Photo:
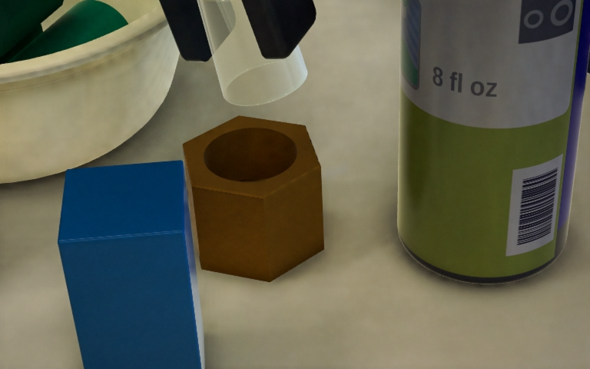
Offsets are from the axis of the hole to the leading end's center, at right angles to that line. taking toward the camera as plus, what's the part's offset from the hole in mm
+3 mm
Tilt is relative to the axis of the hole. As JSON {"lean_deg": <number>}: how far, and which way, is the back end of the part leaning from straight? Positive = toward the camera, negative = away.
{"lean_deg": -5}
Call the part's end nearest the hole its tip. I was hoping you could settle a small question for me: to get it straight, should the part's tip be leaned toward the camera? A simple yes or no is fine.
No
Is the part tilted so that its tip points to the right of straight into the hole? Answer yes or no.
yes
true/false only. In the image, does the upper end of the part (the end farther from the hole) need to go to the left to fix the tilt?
false
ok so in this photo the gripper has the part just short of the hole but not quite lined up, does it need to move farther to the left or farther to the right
farther to the left
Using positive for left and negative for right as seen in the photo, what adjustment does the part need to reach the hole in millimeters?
+6 mm
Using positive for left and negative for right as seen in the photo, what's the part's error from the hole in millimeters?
-6 mm
